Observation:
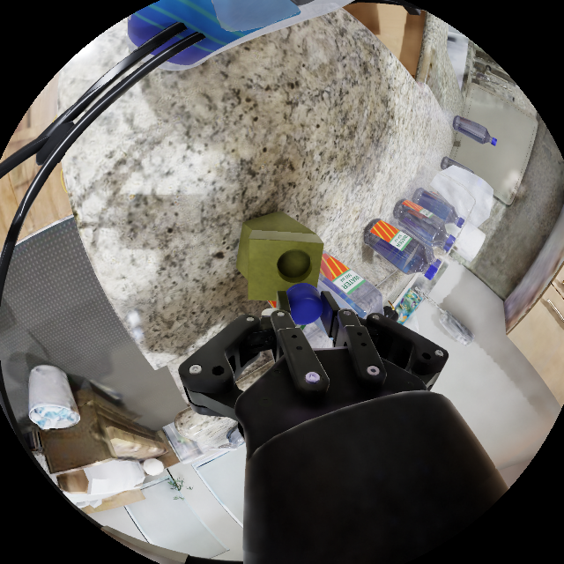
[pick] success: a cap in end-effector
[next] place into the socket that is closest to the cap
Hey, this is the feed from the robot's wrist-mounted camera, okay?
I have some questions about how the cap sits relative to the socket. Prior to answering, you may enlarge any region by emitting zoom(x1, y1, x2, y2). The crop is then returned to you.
zoom(250, 230, 350, 330)
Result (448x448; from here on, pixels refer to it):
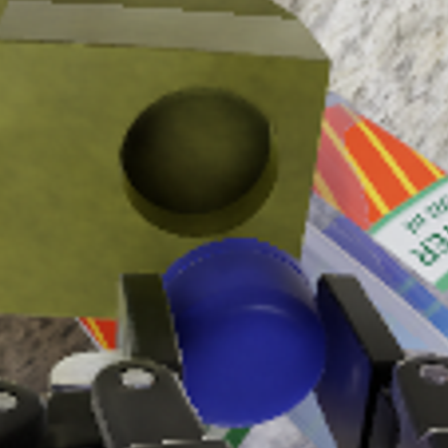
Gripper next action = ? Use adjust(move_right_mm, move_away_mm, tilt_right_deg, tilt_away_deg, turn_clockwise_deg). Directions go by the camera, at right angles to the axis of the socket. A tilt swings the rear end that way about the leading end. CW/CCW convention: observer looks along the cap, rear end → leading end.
adjust(0.1, -18.3, 0, -5, 0)
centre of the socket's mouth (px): (199, 164)
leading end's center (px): (231, 308)
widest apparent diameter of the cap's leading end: 165 px
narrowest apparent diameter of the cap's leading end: 133 px
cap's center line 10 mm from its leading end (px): (238, 341)
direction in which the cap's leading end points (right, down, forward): [-0.06, -0.52, 0.85]
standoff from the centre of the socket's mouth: 26 mm
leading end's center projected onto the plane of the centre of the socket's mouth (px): (216, 243)
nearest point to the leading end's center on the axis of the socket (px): (212, 222)
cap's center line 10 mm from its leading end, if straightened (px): (237, 337)
